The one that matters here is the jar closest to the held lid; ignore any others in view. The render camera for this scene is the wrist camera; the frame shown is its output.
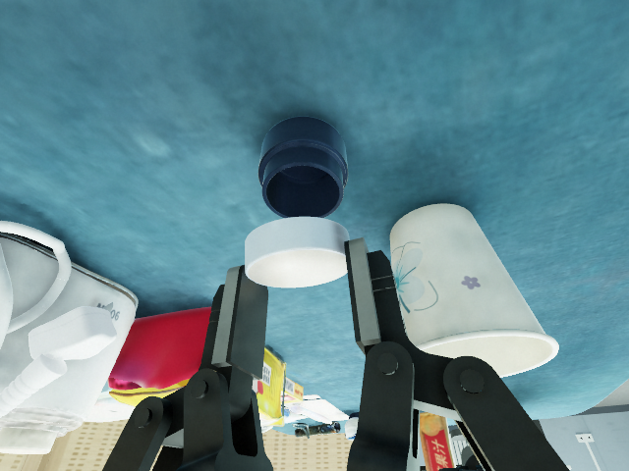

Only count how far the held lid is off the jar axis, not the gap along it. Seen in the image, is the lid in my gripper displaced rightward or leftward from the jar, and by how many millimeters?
Leftward, 1.7 mm

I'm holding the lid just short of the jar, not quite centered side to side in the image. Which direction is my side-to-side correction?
Rightward.

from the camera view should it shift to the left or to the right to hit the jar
to the right

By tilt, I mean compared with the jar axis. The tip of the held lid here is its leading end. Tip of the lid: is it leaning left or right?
Left.

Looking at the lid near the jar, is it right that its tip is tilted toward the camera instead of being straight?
Yes
